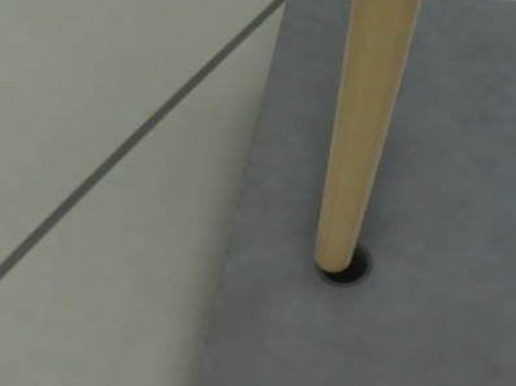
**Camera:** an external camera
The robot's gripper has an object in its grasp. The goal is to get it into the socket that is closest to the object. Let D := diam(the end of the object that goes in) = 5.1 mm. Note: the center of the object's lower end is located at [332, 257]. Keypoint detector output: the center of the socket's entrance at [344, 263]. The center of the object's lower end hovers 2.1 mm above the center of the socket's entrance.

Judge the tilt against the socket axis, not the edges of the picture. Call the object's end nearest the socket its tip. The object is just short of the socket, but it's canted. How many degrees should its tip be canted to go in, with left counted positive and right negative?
-6.2°
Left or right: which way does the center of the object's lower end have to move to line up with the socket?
Right
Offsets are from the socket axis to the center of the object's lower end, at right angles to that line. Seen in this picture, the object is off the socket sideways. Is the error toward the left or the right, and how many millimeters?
Toward the left, 1.6 mm
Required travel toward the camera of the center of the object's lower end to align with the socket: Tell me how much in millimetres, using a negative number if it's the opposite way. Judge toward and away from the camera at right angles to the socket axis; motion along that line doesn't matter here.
-0.4
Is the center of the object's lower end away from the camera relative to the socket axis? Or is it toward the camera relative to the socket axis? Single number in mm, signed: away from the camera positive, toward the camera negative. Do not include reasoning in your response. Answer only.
-0.4
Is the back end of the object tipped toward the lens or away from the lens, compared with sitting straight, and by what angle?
Toward the lens, 8.4°
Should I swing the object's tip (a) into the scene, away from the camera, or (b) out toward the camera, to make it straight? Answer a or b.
b
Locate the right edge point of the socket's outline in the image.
[367, 262]
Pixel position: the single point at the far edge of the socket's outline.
[343, 243]
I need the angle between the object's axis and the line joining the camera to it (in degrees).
25.1
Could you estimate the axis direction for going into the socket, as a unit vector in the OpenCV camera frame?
[0.04, 0.77, 0.64]
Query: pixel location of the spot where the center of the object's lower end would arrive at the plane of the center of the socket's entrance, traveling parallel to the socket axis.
[332, 265]
